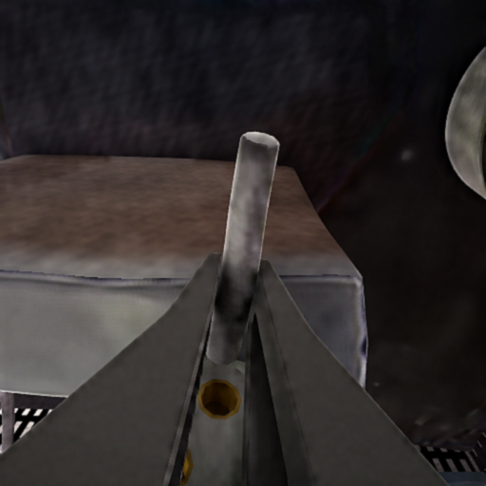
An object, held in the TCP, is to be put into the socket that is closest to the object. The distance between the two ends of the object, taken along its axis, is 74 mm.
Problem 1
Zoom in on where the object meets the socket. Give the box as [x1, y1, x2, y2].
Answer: [90, 220, 310, 440]
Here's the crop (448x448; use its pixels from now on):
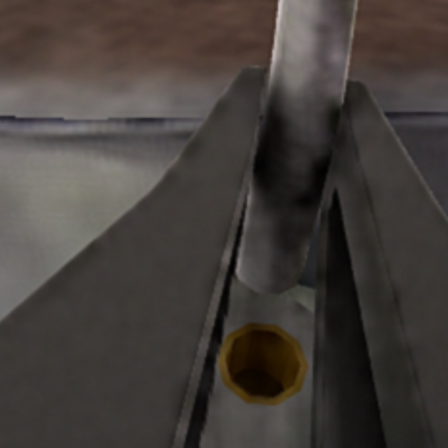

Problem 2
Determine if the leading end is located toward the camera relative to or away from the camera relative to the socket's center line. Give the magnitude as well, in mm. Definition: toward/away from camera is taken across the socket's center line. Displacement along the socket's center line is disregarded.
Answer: away, 7.6 mm

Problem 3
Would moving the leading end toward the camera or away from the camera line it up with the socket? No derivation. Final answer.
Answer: toward
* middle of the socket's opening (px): [262, 362]
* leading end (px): [267, 267]
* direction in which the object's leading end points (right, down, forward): [-0.16, 0.79, 0.60]
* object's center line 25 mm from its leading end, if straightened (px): [290, 164]
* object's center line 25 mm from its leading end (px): [288, 163]
